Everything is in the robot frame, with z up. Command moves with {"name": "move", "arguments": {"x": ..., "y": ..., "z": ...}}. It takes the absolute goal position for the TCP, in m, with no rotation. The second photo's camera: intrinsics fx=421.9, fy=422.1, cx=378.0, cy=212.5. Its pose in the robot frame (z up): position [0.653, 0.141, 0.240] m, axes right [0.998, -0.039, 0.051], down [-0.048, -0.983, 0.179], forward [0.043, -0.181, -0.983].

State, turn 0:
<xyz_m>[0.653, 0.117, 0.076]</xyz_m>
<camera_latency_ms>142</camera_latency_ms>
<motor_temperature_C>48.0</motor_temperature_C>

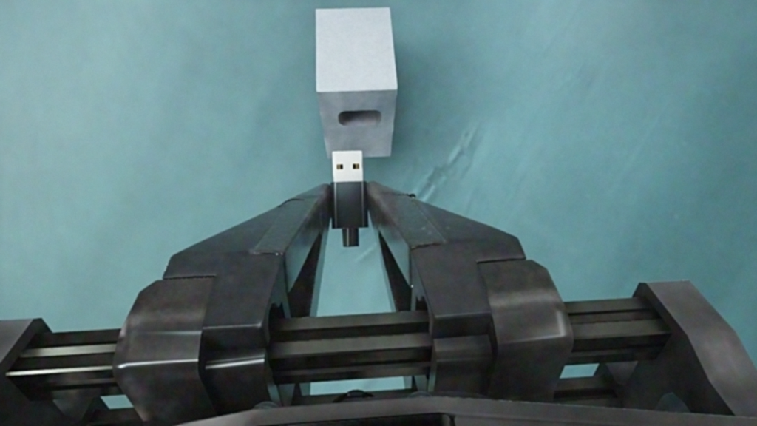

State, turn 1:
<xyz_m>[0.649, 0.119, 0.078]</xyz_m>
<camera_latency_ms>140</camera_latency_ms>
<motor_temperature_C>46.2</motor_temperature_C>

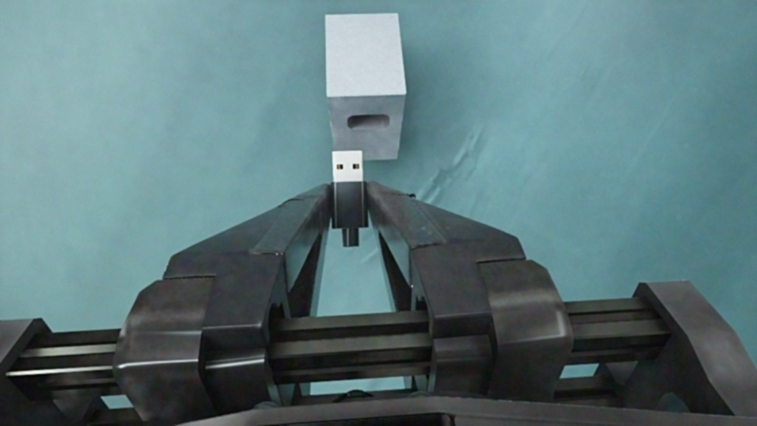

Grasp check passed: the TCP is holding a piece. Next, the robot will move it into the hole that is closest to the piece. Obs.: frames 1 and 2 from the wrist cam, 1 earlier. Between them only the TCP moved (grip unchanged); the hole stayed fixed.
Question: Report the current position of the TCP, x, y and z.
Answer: [0.649, 0.119, 0.078]
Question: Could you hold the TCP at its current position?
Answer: {"name": "move", "arguments": {"x": 0.649, "y": 0.119, "z": 0.078}}
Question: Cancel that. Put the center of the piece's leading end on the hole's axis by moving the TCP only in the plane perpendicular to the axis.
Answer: {"name": "move", "arguments": {"x": 0.658, "y": 0.119, "z": 0.078}}
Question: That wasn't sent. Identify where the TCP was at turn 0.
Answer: [0.653, 0.117, 0.076]
